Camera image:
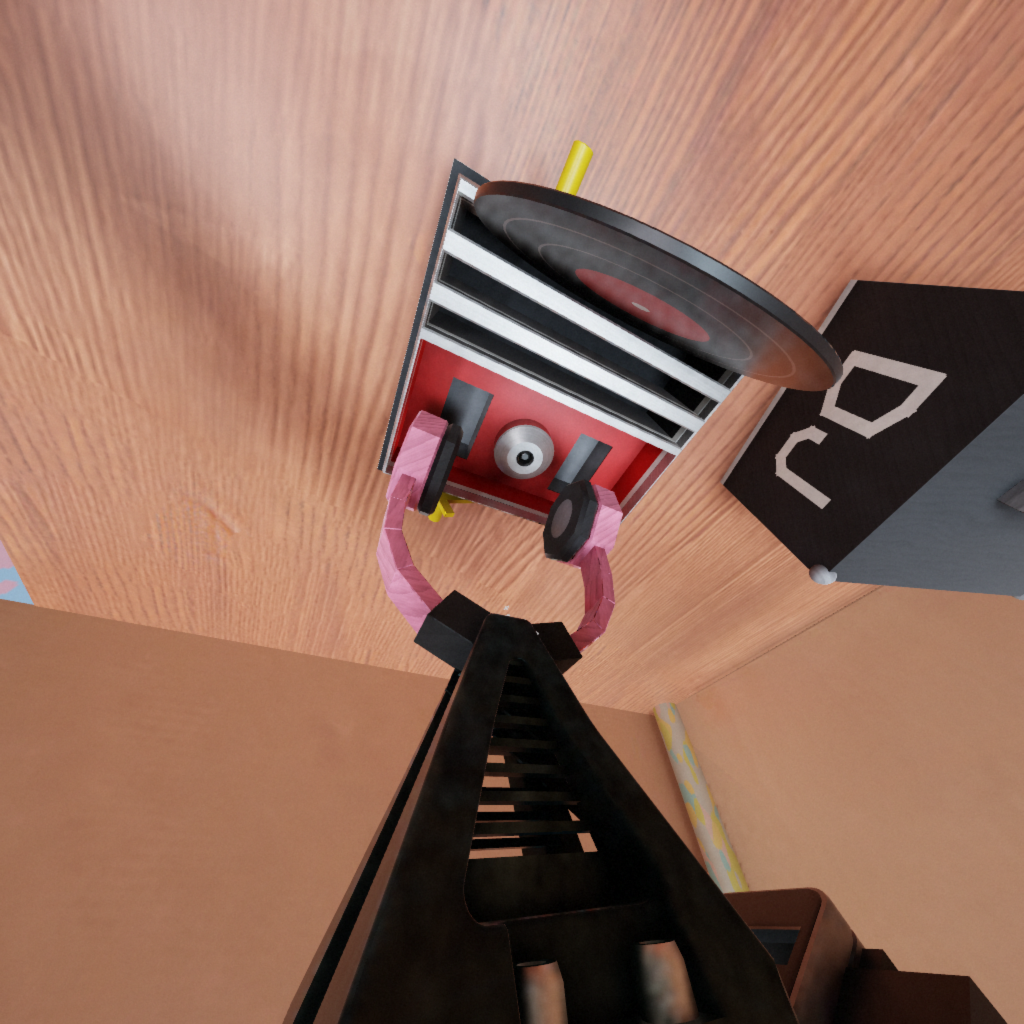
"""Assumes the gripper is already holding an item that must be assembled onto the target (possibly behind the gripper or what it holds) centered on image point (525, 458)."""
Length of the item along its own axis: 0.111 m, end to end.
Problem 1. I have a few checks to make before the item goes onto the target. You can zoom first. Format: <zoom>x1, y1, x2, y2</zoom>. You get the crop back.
<zoom>360, 390, 620, 650</zoom>
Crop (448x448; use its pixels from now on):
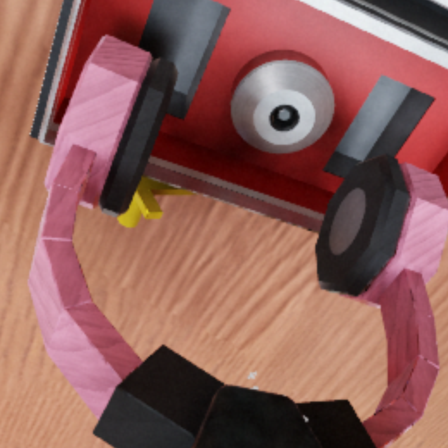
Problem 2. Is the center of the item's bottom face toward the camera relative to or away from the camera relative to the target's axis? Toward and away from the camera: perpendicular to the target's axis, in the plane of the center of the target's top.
Toward
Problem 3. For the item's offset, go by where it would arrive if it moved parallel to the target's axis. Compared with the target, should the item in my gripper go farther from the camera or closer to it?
It should go farther from the camera.
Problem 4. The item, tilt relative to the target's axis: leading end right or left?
Right
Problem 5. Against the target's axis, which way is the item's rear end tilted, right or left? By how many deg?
Left, 4°
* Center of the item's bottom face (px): (255, 146)
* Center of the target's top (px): (284, 118)
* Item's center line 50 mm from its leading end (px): (250, 247)
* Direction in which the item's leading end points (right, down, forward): [0.02, -0.61, 0.79]
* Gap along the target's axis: 19.0 mm
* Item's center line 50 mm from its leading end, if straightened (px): (264, 247)
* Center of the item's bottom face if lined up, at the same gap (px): (289, 146)
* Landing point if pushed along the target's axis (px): (252, 118)
